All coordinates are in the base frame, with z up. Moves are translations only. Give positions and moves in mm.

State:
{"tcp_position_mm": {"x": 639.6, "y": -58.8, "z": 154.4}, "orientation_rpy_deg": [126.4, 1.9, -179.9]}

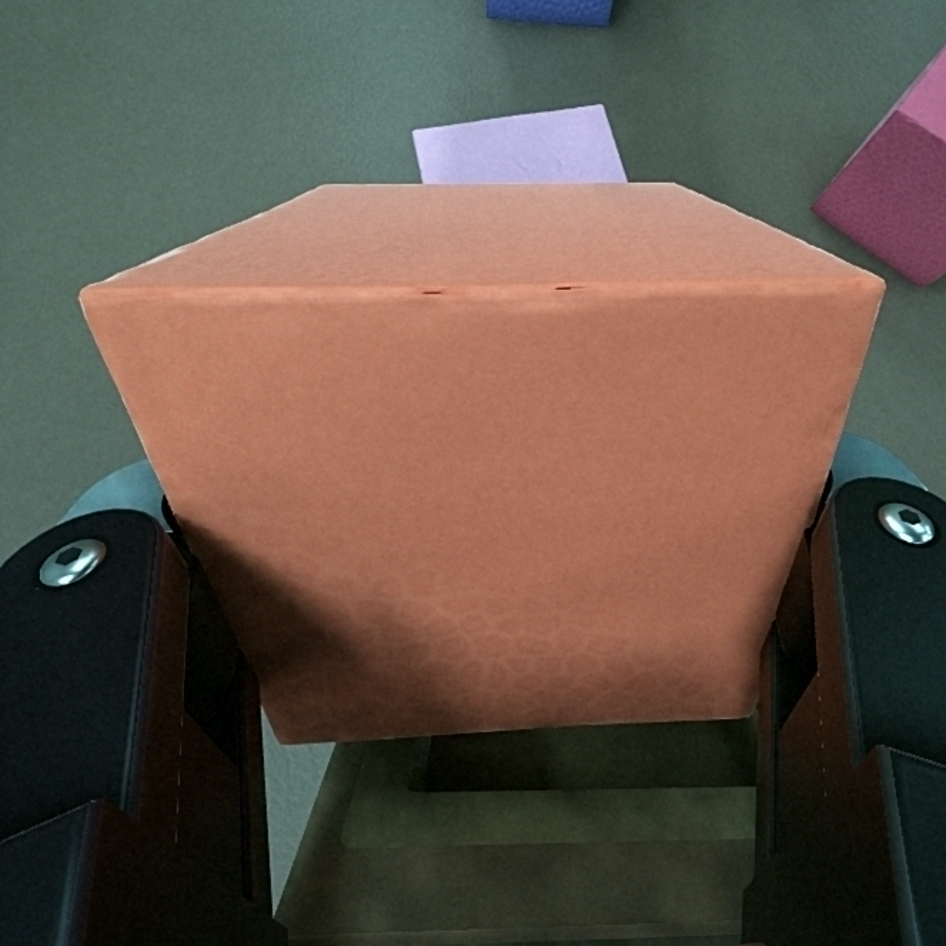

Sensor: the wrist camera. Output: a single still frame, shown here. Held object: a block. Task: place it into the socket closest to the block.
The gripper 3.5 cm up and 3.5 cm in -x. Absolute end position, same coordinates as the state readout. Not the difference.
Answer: {"x": 604.6, "y": -58.8, "z": 189.4}
